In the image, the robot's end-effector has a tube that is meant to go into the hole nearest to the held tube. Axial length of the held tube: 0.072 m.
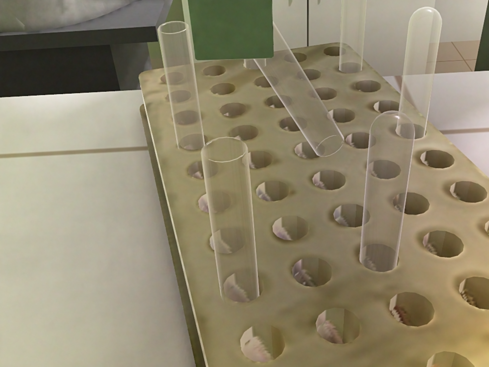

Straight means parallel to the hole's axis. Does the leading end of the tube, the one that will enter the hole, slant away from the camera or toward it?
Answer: away
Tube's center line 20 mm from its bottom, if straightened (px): x=331, y=95
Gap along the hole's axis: 14.6 mm
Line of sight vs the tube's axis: 56.2°
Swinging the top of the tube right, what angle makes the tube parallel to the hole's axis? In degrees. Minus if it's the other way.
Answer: +27.5
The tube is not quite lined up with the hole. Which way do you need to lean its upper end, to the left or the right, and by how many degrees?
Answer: To the right, 27.5°
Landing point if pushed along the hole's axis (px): x=329, y=178
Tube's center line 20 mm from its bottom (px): x=303, y=103
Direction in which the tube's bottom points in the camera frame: [0.53, 0.66, 0.53]
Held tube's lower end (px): x=330, y=145
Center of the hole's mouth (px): x=329, y=179
